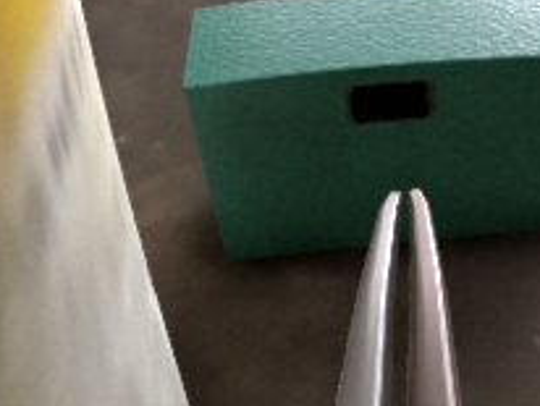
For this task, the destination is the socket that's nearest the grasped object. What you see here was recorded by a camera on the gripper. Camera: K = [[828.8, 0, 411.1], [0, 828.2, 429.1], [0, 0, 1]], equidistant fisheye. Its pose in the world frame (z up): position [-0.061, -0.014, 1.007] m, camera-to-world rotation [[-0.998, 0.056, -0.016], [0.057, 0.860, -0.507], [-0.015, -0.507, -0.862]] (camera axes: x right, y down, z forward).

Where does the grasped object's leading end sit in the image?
(405, 196)
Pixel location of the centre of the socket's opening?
(391, 102)
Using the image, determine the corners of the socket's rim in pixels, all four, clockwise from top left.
(349, 87), (431, 81), (431, 117), (351, 123)
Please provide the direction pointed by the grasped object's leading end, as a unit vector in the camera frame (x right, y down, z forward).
[0.01, -0.77, 0.64]
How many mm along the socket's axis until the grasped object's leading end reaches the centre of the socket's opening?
30 mm
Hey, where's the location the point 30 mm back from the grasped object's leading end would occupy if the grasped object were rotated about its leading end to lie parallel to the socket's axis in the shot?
(430, 342)
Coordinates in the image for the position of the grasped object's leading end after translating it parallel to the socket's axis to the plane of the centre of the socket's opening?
(386, 91)
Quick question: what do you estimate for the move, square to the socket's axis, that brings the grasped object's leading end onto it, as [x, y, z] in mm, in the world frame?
[-0.8, -0.1, -2.8]
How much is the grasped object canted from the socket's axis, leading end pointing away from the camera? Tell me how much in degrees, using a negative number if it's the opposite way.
10
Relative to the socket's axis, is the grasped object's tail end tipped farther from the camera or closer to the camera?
closer
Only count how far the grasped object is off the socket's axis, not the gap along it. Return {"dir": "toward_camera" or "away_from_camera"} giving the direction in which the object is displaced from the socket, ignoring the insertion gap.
{"dir": "toward_camera"}
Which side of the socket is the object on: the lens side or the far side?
the lens side
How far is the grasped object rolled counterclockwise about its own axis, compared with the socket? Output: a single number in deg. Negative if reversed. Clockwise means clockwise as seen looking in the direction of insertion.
8
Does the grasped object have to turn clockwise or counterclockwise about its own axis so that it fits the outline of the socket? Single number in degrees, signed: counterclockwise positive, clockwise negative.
-8
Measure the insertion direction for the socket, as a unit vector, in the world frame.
[0.07, -1.00, 0.00]
